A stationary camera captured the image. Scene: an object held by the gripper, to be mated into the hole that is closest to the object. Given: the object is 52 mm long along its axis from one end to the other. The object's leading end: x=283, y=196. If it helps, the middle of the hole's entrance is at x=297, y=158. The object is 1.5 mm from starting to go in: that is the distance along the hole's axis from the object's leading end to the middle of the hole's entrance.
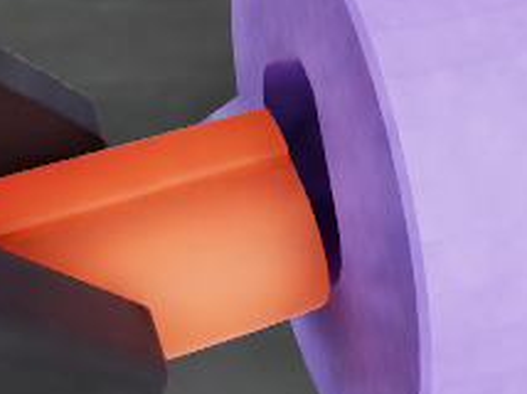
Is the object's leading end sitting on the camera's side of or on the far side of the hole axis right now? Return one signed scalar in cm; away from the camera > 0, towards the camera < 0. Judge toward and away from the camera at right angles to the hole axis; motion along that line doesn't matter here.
0.34
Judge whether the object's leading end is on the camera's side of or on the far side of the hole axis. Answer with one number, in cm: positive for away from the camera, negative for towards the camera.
0.34
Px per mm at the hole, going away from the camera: 2.3
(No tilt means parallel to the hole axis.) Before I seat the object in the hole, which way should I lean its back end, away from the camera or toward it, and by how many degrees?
Away from the camera, by 3.7 degrees.
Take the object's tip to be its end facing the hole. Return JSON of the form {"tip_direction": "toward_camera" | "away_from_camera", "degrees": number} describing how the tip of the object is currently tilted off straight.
{"tip_direction": "away_from_camera", "degrees": 3.7}
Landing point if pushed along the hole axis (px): x=296, y=193
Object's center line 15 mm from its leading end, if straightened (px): x=141, y=226
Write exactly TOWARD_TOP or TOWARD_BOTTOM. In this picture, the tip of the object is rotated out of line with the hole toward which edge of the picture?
TOWARD_TOP
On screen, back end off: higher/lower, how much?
Lower, 4.5°
